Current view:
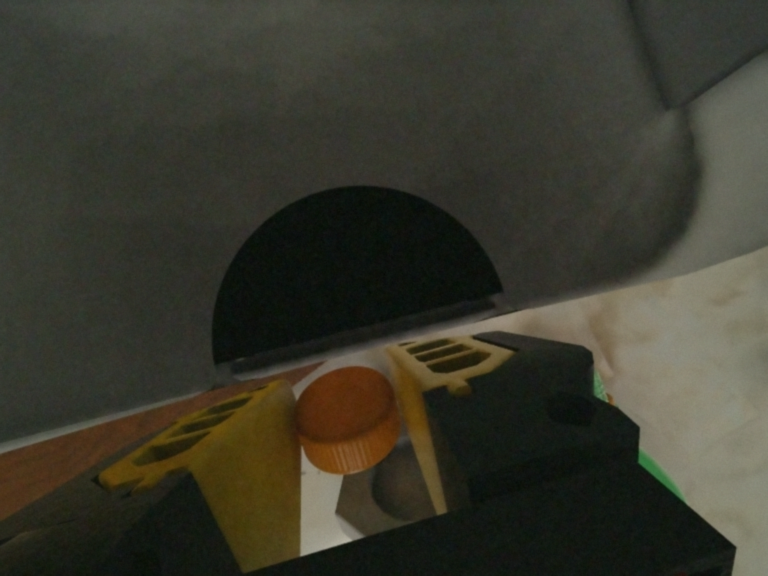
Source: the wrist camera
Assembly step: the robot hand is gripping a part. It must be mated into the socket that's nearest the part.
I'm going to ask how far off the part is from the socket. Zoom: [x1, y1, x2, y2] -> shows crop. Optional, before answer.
[230, 246, 560, 576]
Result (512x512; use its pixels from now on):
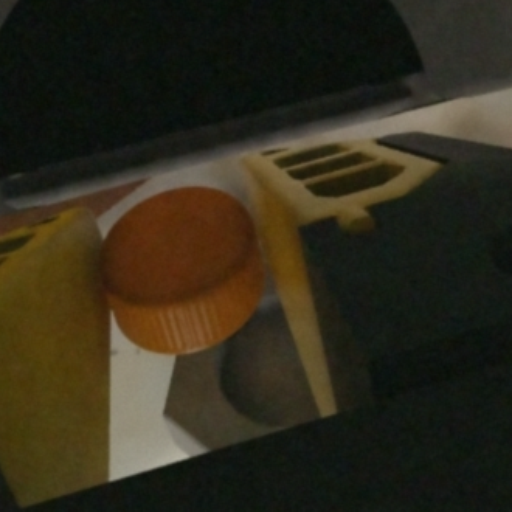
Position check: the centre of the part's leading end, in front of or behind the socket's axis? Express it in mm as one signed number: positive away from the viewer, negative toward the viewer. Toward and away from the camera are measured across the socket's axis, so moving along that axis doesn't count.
-1.1
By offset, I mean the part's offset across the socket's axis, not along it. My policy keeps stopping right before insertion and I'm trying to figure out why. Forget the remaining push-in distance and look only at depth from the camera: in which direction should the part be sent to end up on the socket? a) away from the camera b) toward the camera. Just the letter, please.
a
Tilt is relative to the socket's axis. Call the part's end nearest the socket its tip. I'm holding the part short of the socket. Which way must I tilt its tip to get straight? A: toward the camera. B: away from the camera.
B
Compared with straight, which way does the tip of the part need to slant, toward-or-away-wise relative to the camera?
Away from the camera
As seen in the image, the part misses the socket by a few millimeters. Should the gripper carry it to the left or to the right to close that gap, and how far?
To the right, 15.0 mm
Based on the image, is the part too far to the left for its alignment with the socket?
Yes
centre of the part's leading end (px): (189, 284)
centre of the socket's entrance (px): (281, 353)
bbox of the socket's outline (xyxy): [214, 293, 351, 427]
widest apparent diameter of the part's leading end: 160 px
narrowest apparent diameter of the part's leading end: 119 px
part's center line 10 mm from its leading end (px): (178, 246)
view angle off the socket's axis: 31°
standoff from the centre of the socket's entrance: 33.4 mm
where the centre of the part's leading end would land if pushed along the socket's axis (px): (219, 378)
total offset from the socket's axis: 15.0 mm
